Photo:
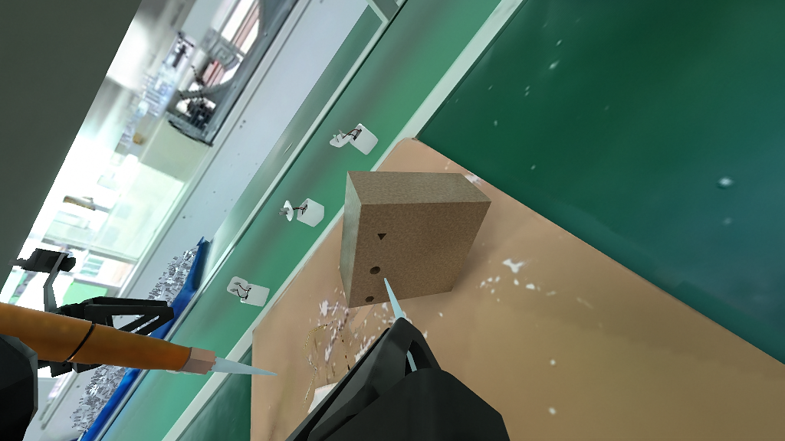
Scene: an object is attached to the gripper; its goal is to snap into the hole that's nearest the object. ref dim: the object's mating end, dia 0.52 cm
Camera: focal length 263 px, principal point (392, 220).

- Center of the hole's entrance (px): (375, 270)
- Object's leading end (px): (385, 278)
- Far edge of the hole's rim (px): (376, 273)
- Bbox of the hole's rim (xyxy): [369, 266, 380, 274]
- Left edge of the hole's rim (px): (369, 272)
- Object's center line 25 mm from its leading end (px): (398, 313)
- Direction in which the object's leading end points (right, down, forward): [-0.31, -0.58, 0.75]
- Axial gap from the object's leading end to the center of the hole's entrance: 3.0 mm
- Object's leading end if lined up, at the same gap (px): (376, 274)
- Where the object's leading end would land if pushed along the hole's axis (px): (383, 275)

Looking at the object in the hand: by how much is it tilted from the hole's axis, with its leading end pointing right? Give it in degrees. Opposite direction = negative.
0

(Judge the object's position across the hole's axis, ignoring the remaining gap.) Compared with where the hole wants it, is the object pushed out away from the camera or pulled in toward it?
Pushed out

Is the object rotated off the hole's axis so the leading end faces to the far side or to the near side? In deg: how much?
0°

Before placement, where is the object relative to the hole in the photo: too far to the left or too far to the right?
It's too far to the right.
